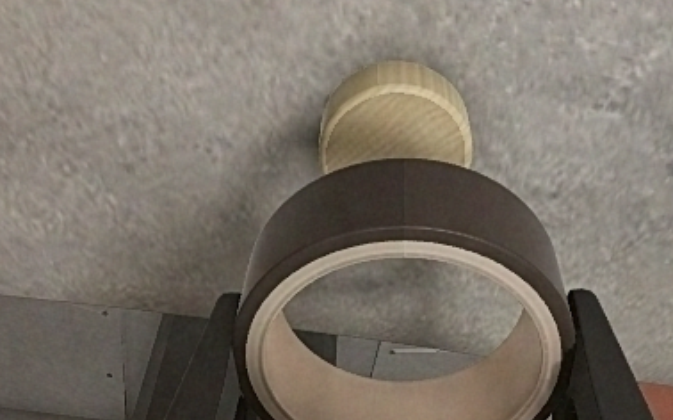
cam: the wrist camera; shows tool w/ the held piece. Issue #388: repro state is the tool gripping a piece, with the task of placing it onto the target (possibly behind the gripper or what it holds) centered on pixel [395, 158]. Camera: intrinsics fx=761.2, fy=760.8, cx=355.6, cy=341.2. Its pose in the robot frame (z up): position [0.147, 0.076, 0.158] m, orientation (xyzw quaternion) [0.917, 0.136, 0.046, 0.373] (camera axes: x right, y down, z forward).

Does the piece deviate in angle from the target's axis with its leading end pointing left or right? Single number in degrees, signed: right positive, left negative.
1

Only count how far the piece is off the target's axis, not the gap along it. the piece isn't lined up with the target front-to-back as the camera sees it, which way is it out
forward, toward the camera

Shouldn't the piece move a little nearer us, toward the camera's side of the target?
No

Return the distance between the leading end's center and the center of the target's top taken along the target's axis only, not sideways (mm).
48.7 mm

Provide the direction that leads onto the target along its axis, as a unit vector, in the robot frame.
[0.00, 0.00, -1.00]

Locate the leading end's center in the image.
[401, 294]

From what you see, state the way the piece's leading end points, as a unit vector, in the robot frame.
[0.03, -0.02, -1.00]

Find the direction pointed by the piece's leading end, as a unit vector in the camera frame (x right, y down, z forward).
[0.04, -0.68, 0.73]

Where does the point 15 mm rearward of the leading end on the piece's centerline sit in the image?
[401, 360]

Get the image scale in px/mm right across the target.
4.8

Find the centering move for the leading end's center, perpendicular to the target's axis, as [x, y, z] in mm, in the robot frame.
[1.4, -4.2, 0.0]

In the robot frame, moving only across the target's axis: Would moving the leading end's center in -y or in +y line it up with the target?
-y

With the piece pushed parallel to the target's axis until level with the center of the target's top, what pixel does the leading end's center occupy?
[395, 139]

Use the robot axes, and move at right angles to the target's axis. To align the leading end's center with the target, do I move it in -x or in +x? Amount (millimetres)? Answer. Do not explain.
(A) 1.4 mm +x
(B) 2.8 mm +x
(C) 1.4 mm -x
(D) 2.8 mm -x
A

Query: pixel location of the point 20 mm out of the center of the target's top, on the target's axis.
[397, 213]

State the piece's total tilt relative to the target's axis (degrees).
2 deg
